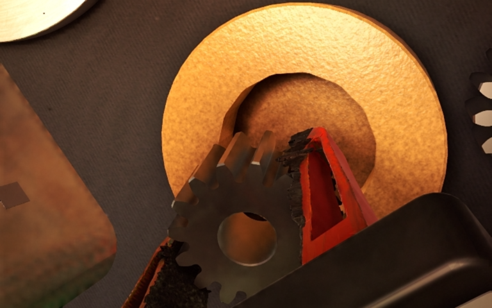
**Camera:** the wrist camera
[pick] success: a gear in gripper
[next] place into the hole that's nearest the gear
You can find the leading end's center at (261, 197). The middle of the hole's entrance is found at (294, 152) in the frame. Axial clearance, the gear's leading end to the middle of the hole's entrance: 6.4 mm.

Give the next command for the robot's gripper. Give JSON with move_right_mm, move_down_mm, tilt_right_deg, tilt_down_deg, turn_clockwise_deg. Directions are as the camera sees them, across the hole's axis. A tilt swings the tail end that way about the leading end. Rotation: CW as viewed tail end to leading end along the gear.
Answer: {"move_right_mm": 8.4, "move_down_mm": -12.8, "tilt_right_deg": -6, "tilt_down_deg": -6, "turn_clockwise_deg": 0}

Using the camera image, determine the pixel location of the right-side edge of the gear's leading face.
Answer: (334, 201)

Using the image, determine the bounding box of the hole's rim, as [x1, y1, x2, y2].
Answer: [218, 72, 375, 227]

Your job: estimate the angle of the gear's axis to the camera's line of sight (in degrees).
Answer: 26°

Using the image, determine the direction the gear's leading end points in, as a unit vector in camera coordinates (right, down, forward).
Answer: [0.17, -0.35, 0.92]

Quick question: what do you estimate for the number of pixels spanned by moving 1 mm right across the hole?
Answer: 3.3

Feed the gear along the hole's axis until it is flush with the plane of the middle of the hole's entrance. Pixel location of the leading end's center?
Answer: (266, 191)
